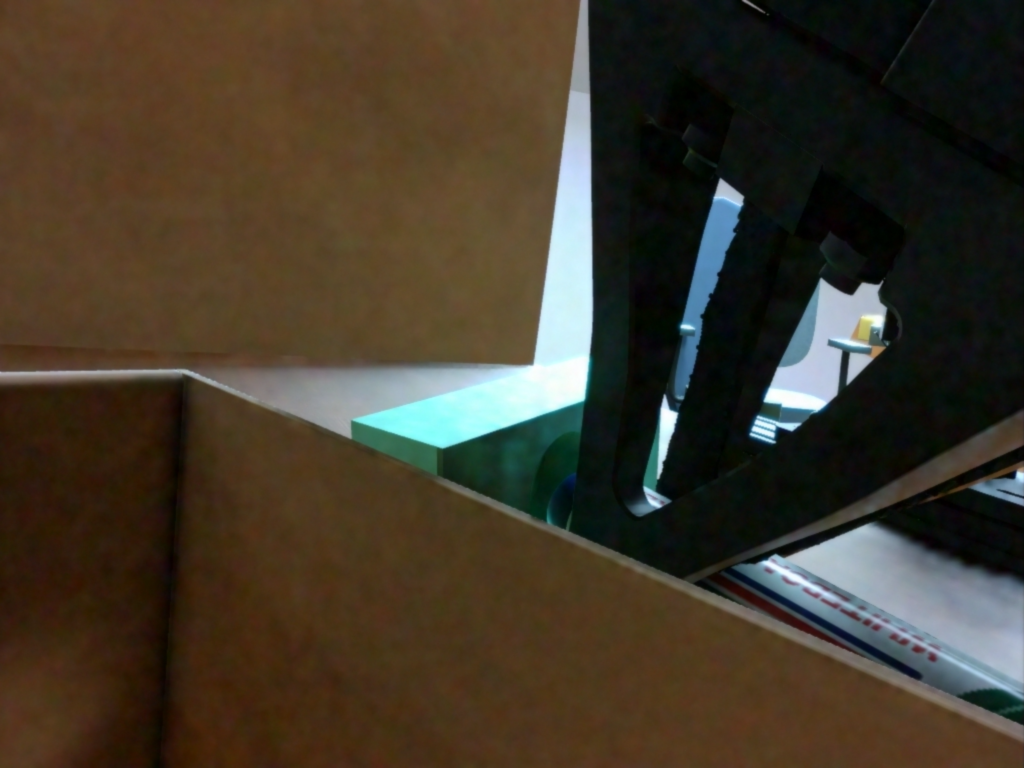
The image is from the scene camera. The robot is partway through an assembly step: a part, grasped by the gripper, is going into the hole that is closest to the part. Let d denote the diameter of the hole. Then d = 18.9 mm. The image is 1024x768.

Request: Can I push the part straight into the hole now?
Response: Not yet. Swing the part's back end 9.3° toward the top of the picture and 9.3° away from the viewer, pivoting on its leading end. Move the part 2.4 mm toward the top of the picture. Then push it straight in.
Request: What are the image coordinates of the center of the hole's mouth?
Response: [565, 485]
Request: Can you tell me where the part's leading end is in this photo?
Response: [570, 502]
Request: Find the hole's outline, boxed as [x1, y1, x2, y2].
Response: [529, 431, 597, 539]
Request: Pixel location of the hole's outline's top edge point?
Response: [581, 432]
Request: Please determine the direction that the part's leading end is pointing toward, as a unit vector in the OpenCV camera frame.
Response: [-0.60, -0.27, 0.75]
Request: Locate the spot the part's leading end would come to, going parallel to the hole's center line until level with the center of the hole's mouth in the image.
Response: [563, 500]
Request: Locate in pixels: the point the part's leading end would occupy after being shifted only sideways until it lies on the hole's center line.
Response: [572, 487]
